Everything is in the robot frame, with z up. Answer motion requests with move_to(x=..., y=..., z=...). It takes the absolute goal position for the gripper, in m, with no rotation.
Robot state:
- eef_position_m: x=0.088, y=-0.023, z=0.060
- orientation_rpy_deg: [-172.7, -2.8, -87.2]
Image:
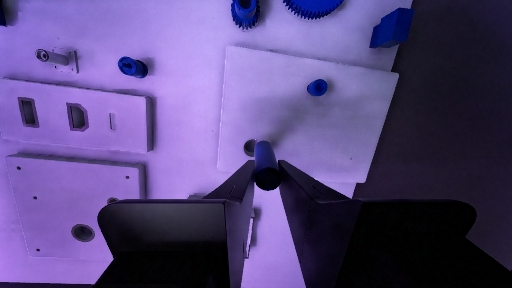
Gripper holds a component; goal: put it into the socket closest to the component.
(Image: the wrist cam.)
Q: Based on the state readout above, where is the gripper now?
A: x=0.088, y=-0.023, z=0.060
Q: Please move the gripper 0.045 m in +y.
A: move_to(x=0.088, y=0.022, z=0.060)
